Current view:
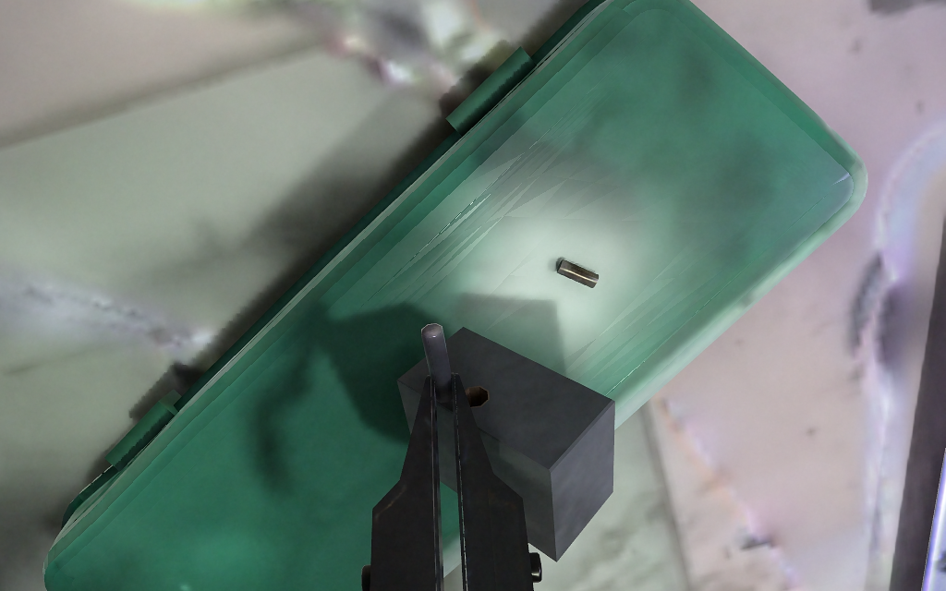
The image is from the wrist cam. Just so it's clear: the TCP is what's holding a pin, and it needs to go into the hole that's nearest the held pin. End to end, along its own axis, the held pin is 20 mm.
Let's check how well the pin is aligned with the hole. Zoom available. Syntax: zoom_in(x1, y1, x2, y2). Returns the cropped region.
zoom_in(350, 300, 510, 460)
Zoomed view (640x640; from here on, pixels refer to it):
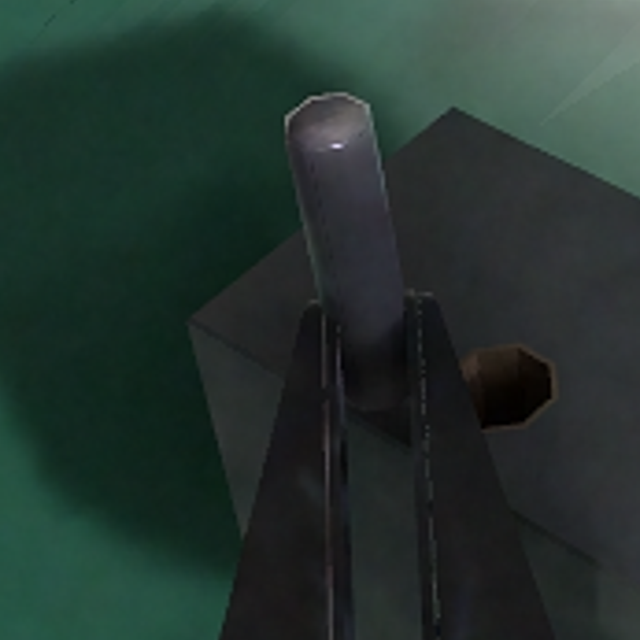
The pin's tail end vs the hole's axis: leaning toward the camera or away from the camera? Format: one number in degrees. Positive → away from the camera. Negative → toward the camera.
-0.2
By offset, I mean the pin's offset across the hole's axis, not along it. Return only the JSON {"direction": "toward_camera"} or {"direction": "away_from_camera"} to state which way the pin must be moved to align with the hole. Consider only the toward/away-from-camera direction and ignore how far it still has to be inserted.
{"direction": "away_from_camera"}
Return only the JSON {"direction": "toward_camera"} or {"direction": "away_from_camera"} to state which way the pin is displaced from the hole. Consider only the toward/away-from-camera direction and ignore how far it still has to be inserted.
{"direction": "toward_camera"}
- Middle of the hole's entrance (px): (498, 387)
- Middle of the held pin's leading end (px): (380, 383)
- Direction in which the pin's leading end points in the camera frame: [0.12, 0.79, 0.60]
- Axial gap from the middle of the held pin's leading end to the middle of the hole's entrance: 4.2 mm
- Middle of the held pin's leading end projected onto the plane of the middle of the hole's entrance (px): (390, 434)
